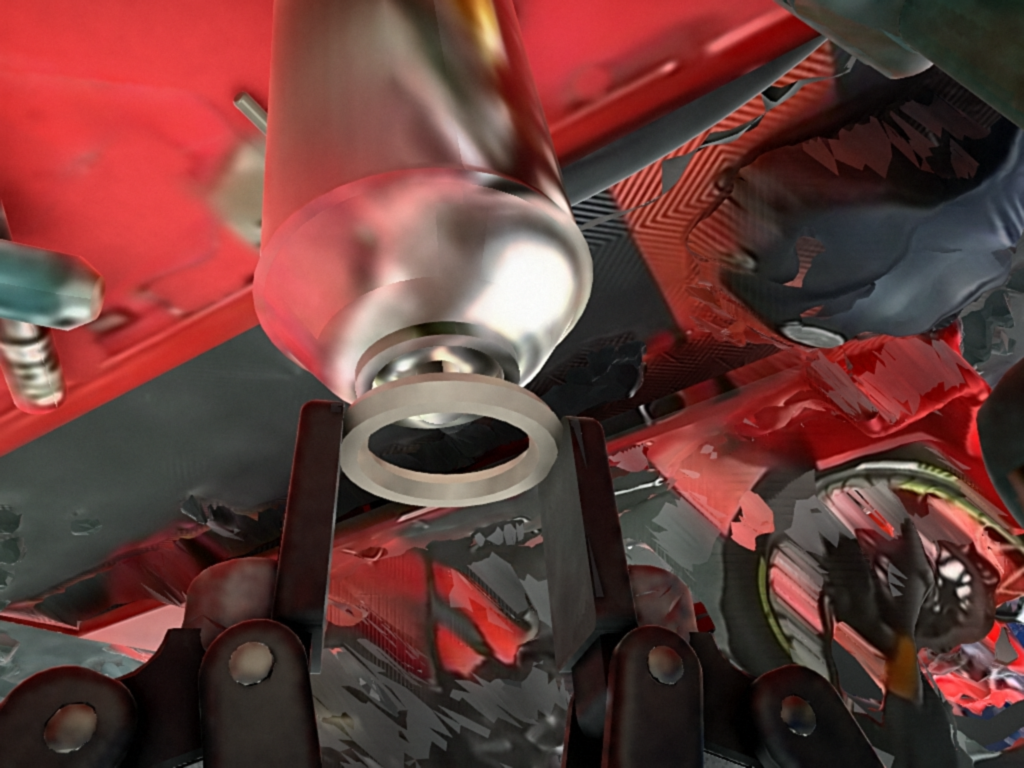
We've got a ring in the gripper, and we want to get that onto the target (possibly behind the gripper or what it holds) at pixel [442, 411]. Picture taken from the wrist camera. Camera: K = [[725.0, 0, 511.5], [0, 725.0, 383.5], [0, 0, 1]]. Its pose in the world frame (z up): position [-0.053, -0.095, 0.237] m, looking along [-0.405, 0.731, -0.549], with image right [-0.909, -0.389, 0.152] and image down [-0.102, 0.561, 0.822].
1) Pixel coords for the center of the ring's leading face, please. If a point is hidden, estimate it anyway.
(449, 433)

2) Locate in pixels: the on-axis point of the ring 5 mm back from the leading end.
(449, 458)

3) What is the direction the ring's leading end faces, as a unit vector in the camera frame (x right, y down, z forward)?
[-0.05, -0.82, 0.57]

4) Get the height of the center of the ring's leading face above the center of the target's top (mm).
2.7 mm

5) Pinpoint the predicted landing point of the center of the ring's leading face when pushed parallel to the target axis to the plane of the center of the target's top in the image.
(447, 420)

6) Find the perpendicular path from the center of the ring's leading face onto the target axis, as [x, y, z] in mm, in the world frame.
[2.0, -2.7, 0.0]

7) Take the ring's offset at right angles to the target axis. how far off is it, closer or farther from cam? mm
farther, 3.3 mm

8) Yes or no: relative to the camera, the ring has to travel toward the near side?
Yes

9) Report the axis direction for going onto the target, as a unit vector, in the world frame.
[0.00, 0.00, -1.00]

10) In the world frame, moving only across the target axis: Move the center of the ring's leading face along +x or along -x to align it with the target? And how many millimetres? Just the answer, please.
+x, 2.0 mm

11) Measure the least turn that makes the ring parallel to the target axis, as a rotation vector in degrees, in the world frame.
[2, -6, 0]

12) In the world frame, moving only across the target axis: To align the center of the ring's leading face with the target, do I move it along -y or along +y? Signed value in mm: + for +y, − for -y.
-2.7
